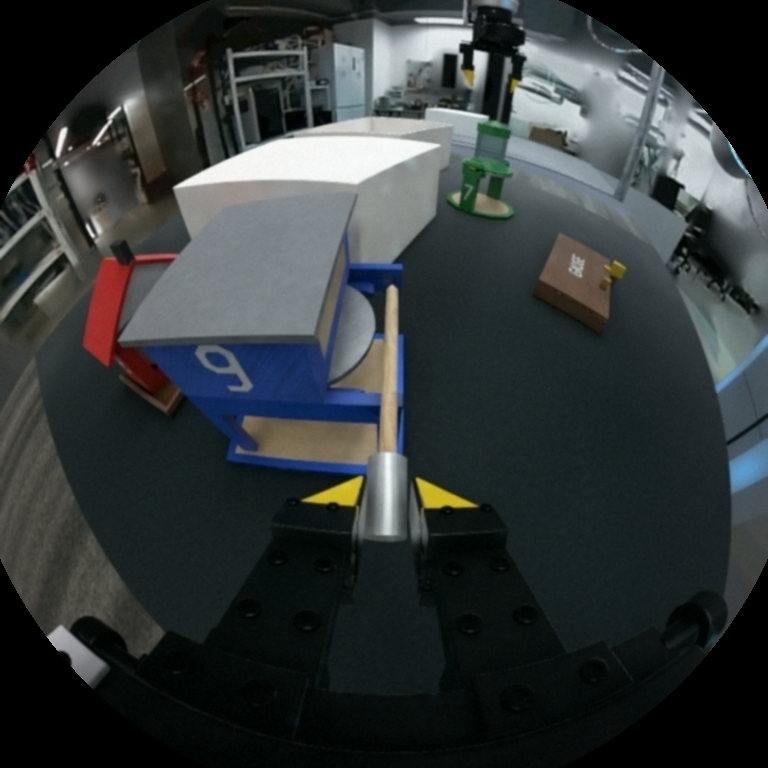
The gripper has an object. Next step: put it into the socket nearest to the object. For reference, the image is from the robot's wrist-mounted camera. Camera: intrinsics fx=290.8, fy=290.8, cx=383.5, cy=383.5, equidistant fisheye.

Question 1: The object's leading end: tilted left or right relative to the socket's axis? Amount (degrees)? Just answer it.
0 degrees

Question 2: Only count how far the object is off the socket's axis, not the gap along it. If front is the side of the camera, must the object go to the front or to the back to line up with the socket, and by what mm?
To the back, 4.4 mm.

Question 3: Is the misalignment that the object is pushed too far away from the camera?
No

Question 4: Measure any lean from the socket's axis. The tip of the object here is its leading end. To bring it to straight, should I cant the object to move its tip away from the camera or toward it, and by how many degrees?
Tip toward the camera, 7°

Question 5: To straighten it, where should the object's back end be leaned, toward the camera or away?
It should be leaned away from the camera.
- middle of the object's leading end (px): [392, 286]
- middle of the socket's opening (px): [388, 280]
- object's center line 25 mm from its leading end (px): [391, 305]
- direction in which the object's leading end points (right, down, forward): [0.03, -0.78, 0.63]
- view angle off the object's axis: 32 degrees
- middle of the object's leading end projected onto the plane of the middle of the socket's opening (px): [392, 276]
